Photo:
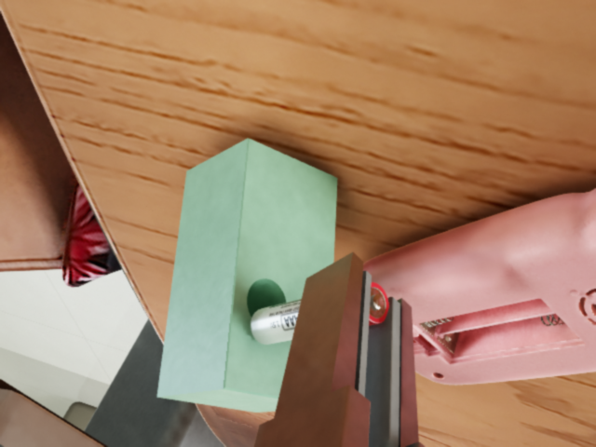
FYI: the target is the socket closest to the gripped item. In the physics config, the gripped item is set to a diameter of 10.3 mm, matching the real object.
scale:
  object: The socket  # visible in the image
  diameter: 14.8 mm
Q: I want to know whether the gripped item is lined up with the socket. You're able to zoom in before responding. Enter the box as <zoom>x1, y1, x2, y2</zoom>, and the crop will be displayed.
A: <zoom>170, 230, 330, 390</zoom>
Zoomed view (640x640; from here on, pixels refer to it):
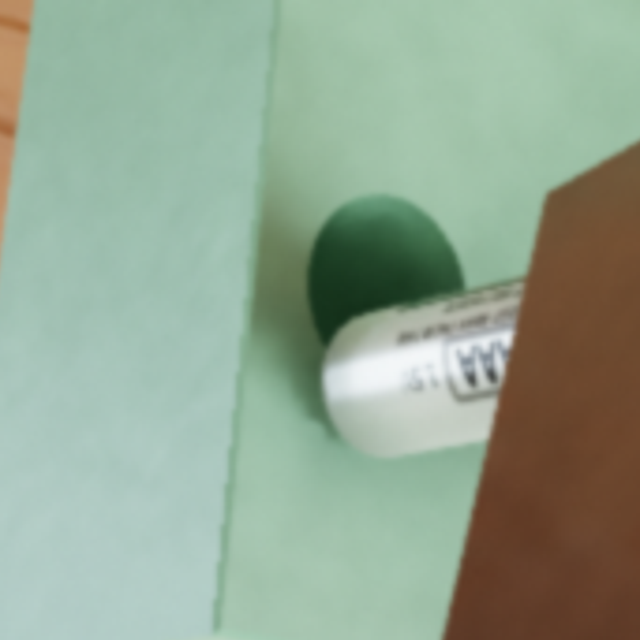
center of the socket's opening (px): (388, 293)
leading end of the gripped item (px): (375, 386)
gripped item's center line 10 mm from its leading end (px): (466, 366)
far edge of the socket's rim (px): (463, 277)
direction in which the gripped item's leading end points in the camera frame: [-0.66, 0.24, 0.71]
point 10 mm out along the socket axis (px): (477, 271)
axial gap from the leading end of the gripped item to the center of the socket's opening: 0.13 cm
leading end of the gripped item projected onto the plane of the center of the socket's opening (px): (364, 388)
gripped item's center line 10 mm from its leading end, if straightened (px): (466, 366)
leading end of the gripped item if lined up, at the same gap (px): (400, 291)
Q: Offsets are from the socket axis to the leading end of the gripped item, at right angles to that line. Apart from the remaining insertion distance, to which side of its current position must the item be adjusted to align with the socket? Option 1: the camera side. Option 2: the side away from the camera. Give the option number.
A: 2
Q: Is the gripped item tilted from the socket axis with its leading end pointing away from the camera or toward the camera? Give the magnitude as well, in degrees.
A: 0°
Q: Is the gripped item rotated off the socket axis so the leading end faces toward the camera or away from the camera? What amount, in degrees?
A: 0°
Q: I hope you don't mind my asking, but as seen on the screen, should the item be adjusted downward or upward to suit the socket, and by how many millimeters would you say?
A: Upward, 6.3 mm
